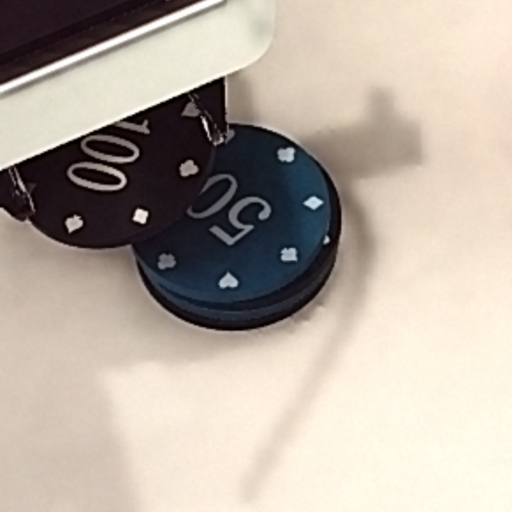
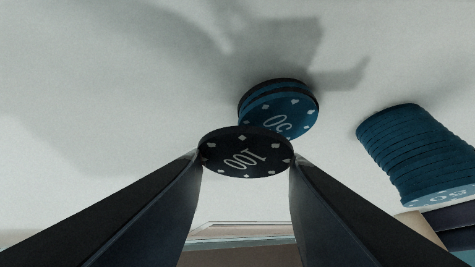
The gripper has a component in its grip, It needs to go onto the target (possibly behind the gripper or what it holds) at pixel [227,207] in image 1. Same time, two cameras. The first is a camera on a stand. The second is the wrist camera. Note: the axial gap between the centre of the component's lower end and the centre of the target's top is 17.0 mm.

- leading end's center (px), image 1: (113, 157)
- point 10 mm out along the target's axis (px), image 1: (223, 177)
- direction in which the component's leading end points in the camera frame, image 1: [0.12, 0.53, 0.84]
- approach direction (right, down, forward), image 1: [-0.04, 0.58, 0.81]
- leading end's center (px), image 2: (244, 153)
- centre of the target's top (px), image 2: (277, 124)
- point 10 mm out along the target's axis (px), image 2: (282, 142)
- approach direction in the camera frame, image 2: [-0.12, -0.82, 0.56]
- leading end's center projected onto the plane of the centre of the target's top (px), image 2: (239, 120)
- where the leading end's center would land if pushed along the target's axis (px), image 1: (121, 208)
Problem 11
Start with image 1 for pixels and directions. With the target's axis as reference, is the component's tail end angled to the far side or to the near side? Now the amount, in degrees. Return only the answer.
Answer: 1.7 degrees to the near side
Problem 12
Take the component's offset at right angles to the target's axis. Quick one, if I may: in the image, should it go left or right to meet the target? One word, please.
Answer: right
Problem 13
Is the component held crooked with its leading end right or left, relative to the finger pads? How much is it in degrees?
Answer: 0.0 degrees
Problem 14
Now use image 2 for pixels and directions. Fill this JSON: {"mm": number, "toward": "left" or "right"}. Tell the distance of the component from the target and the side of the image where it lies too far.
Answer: {"mm": 16.9, "toward": "left"}
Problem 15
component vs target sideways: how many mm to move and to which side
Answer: 16.9 mm, right
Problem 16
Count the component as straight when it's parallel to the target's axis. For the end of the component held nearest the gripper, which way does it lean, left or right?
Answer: left
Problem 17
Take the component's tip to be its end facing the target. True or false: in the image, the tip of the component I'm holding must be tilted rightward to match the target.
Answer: False
